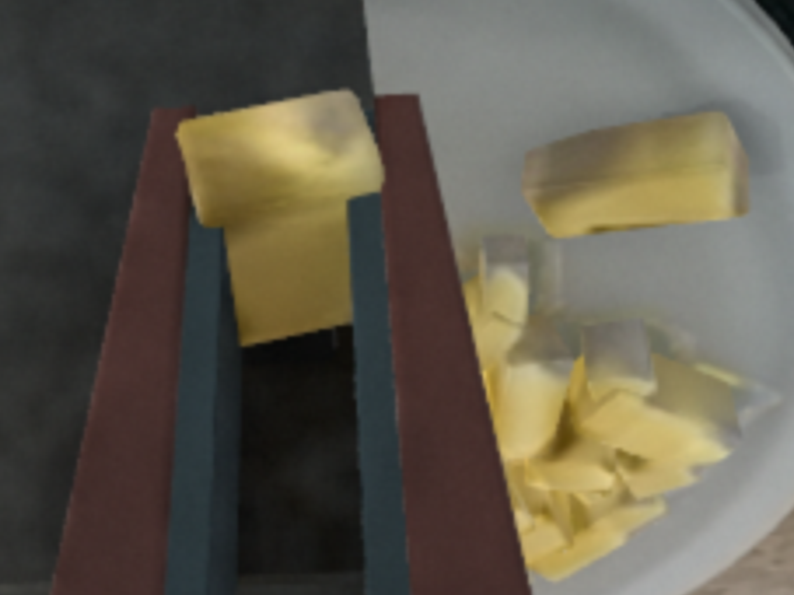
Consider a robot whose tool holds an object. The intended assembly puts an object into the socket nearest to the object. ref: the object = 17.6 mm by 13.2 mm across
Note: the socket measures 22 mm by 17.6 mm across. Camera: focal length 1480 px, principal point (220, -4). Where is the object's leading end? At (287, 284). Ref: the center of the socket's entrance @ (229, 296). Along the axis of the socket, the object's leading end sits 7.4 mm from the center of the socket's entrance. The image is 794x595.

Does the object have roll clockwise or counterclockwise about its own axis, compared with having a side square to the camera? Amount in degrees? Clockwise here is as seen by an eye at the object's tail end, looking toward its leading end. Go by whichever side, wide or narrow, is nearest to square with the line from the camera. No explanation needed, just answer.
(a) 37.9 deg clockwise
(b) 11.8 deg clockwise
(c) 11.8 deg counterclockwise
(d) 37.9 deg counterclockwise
c

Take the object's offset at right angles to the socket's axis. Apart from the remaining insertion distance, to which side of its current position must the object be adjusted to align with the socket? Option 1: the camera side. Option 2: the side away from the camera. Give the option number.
2

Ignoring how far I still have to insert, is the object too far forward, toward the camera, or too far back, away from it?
It's too far forward.

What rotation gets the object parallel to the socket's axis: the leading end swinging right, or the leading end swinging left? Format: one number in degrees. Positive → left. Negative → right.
-0.3

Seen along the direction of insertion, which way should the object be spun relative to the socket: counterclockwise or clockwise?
It should be spun clockwise.

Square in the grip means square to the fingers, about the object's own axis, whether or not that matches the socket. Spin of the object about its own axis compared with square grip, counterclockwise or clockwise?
counterclockwise
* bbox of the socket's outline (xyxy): [121, 228, 338, 371]
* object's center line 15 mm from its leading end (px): (282, 183)
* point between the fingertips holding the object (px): (291, 199)
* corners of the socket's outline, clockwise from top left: (129, 237), (328, 228), (338, 362), (121, 371)
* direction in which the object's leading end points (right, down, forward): [0.06, 0.76, 0.65]
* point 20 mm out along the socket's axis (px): (216, 167)
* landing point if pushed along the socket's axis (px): (290, 329)
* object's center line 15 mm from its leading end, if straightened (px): (281, 182)
